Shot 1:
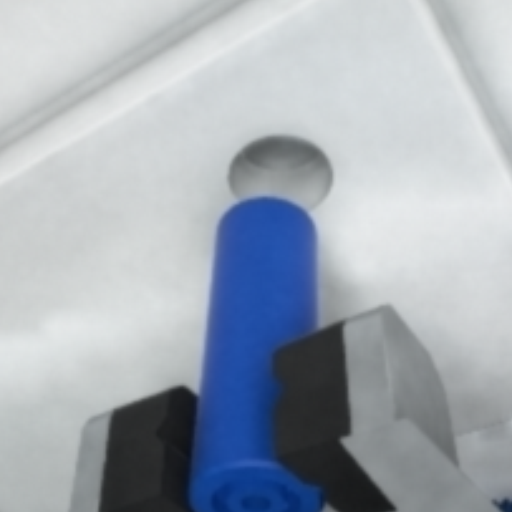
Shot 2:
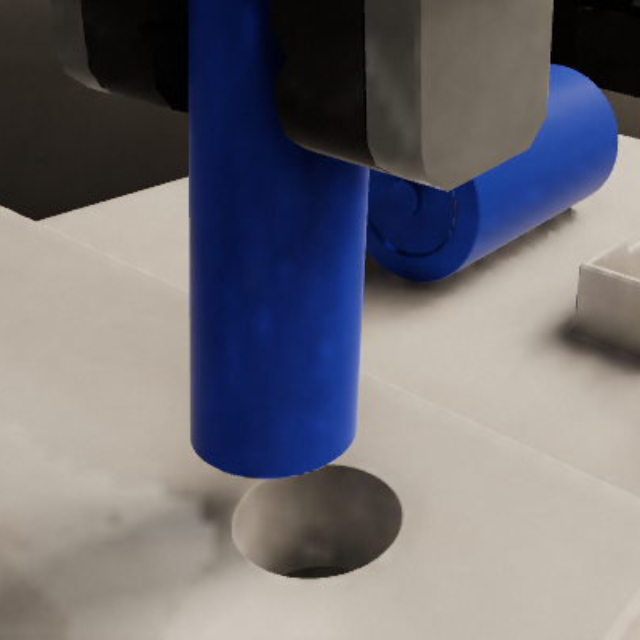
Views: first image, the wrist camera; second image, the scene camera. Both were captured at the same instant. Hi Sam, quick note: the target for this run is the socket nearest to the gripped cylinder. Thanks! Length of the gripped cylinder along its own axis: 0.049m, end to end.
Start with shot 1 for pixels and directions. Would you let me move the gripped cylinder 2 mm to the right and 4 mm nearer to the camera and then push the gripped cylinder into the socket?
Yes. It's already straight, so go ahead.
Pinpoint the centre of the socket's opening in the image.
(280, 179)
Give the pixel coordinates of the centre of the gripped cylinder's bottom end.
(266, 236)
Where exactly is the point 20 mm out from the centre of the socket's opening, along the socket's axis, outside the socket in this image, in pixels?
(280, 263)
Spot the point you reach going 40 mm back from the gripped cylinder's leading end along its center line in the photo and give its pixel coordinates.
(258, 440)
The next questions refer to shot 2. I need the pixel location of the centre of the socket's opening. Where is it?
(318, 515)
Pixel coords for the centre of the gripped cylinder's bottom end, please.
(274, 432)
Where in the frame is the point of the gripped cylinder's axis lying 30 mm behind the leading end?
(281, 142)
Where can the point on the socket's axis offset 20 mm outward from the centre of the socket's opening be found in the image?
(320, 339)
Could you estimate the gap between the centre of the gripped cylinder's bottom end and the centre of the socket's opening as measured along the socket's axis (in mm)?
9 mm
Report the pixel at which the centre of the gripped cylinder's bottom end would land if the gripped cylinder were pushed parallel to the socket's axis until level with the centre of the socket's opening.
(275, 511)
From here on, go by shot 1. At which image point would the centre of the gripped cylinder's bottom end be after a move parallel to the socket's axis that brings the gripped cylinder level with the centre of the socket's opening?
(267, 199)
